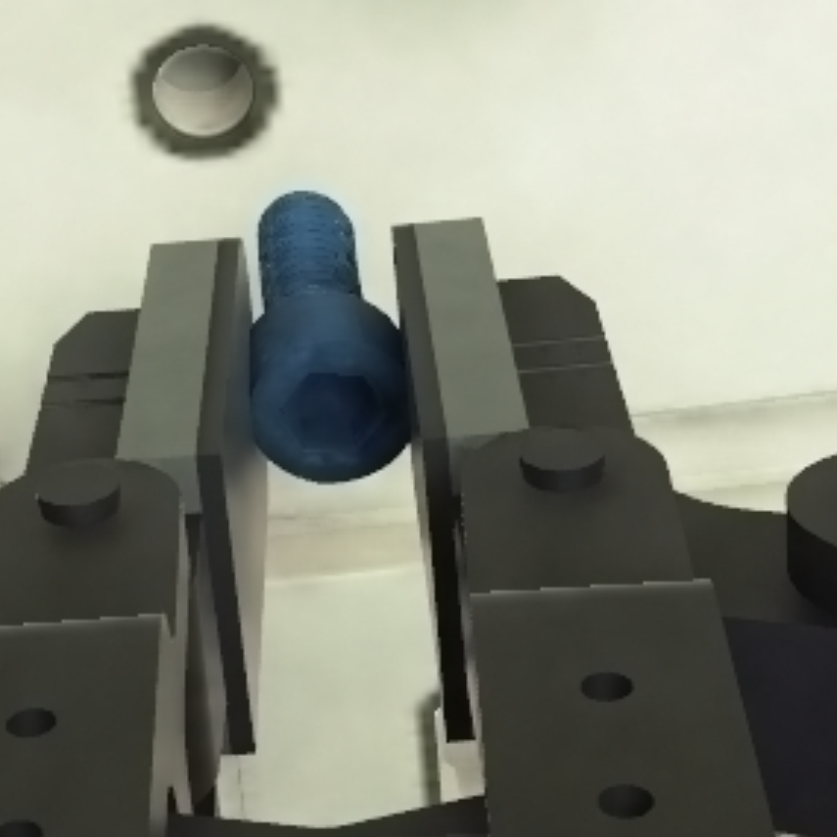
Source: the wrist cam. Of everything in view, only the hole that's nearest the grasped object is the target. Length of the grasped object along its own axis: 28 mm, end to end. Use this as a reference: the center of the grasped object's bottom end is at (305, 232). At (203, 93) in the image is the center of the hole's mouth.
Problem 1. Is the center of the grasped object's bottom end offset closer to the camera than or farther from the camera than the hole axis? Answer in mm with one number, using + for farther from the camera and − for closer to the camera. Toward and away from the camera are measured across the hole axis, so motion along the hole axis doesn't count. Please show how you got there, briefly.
Leading end at (305, 232), hole at (203, 93)
Gap along the axis ≈ 23.2 mm
Pushed straight in, it lands at (279, 110)
Its miss has a component of 29.6 px farther from the camera
Scale that way ≈ 10.06 px/mm
Offset = 29.6 / 10.06 = 2.9 mm
Answer: 2.9
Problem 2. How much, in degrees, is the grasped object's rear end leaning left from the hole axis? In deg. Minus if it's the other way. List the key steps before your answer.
Leading end at (305, 232)
20 mm back along its center line: (324, 359)
If it were straight, that would be at (331, 358)
The difference has a component of 6.5 px left
At about 13.35 px/mm, that's 6.5 / 13.35 = 0.5 mm
Its rear end leans asin(0.5 / 20) = 1° that way, so its leading end points right
Answer: 1
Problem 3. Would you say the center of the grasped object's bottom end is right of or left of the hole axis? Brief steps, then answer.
Leading end at (305, 232), hole at (203, 93)
Gap along the axis ≈ 23.2 mm
Pushed straight in, it lands at (279, 110)
Its miss has a component of 72.6 px right
Scale that way ≈ 11.18 px/mm
Offset = 72.6 / 11.18 = 6.5 mm
Answer: Right
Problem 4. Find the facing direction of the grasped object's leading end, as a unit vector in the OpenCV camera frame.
[-0.01, -0.45, 0.89]
